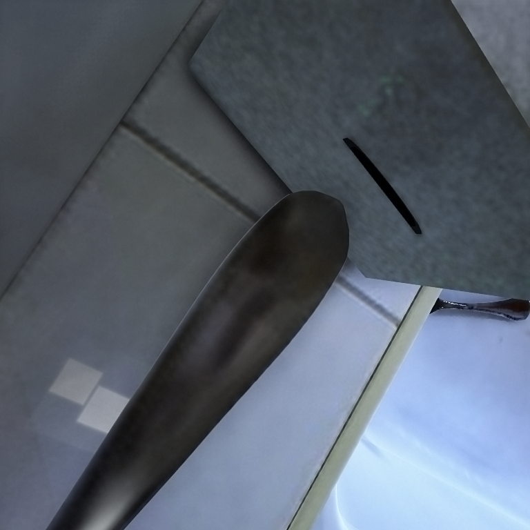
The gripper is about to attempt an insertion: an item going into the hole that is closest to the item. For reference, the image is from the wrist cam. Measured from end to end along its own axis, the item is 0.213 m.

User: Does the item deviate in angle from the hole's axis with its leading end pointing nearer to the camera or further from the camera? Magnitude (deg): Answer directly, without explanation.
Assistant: further, 7°
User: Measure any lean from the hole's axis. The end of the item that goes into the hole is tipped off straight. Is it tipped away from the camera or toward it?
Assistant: away
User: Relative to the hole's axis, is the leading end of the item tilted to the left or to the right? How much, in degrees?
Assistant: left, 4°
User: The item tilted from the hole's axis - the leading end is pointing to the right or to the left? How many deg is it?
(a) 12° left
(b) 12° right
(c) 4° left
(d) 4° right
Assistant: c
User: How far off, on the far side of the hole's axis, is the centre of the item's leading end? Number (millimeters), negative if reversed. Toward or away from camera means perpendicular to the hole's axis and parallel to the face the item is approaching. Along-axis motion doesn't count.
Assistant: 5
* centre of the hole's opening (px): (386, 187)
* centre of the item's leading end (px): (338, 202)
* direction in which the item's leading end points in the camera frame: [0.59, -0.73, 0.34]
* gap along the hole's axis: 7 mm
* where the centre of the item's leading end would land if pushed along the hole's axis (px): (359, 179)
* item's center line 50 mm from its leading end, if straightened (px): (171, 385)
